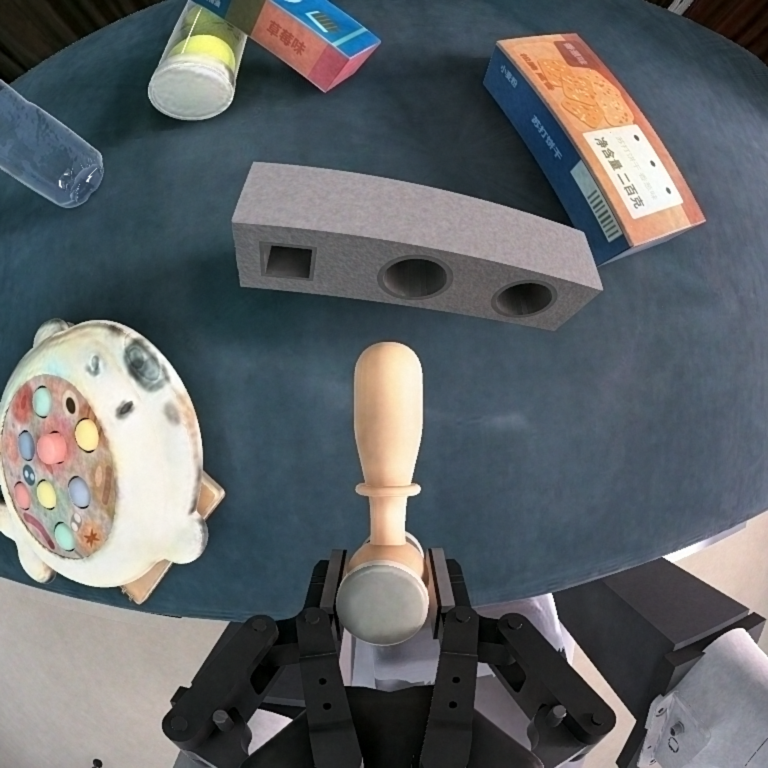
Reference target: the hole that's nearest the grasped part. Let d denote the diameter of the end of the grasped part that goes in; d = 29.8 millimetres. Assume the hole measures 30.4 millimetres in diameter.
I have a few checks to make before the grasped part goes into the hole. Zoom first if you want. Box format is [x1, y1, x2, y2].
[140, 160, 580, 600]
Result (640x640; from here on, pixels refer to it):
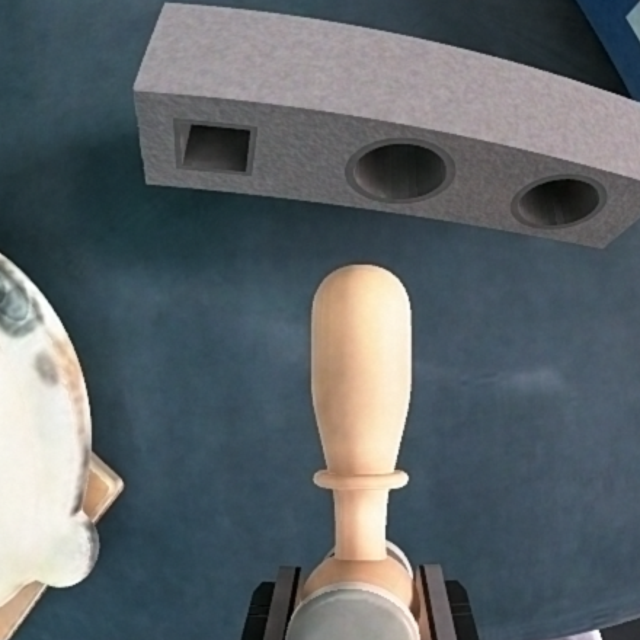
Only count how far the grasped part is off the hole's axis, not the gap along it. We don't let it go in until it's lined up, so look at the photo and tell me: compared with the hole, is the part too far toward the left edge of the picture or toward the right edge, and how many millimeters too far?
Toward the left edge, 12.7 mm
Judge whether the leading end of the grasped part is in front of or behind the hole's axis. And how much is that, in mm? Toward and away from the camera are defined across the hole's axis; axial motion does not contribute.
Behind, 6.0 mm
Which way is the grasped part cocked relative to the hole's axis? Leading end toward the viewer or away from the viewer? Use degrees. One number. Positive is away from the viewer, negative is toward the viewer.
-12
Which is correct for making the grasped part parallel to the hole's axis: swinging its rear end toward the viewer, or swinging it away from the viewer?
Toward
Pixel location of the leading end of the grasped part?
(361, 267)
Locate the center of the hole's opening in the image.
(400, 173)
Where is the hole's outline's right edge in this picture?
(446, 173)
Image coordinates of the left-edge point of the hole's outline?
(353, 173)
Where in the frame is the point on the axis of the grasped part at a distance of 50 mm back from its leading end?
(360, 430)
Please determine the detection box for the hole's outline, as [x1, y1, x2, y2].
[353, 143, 446, 199]
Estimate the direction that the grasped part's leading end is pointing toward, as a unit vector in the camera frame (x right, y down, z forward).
[0.00, -0.98, 0.17]
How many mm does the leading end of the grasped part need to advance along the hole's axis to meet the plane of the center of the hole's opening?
31.8 mm
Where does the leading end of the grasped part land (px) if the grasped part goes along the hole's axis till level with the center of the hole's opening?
(362, 184)
